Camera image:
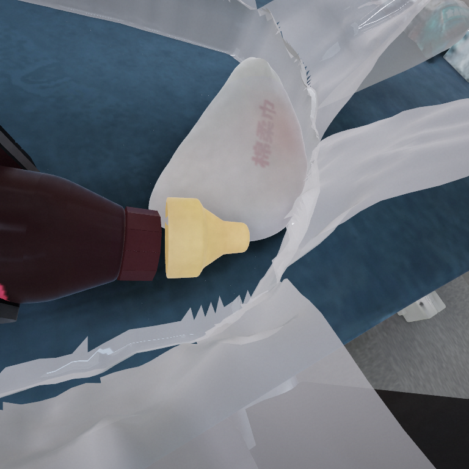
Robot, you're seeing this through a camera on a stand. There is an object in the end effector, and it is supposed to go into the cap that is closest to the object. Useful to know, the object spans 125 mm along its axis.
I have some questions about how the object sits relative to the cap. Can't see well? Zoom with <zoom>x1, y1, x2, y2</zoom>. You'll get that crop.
<zoom>0, 130, 230, 360</zoom>
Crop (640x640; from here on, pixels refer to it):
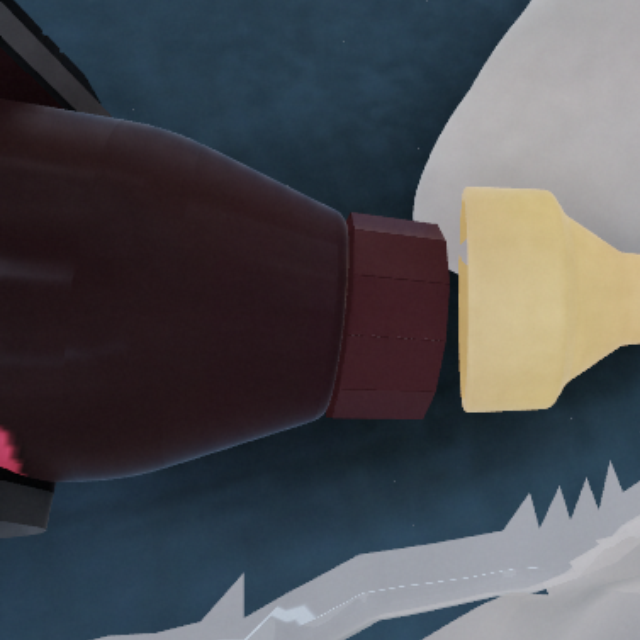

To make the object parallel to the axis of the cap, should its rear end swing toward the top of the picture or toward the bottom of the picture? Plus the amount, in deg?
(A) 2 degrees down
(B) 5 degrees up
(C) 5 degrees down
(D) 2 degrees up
C

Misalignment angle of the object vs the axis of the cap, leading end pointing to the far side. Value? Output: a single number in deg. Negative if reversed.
+12

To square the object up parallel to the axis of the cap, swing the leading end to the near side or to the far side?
Near side

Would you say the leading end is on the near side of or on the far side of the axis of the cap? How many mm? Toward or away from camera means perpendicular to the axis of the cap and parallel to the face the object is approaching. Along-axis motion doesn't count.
Hard to tell from this view: probably between 7 mm to the near side and 21 mm to the far side. I'd look again from closer, or from another side.

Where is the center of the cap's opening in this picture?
[462, 299]

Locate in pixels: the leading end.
[424, 321]

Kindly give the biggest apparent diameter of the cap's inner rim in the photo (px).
203 px

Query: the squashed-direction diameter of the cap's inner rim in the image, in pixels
9 px

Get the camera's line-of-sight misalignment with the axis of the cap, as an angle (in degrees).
87 degrees

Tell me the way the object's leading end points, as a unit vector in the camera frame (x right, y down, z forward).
[0.87, 0.10, 0.48]

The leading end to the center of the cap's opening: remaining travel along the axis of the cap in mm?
7 mm

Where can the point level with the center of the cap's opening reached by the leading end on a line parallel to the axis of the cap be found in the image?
[462, 321]
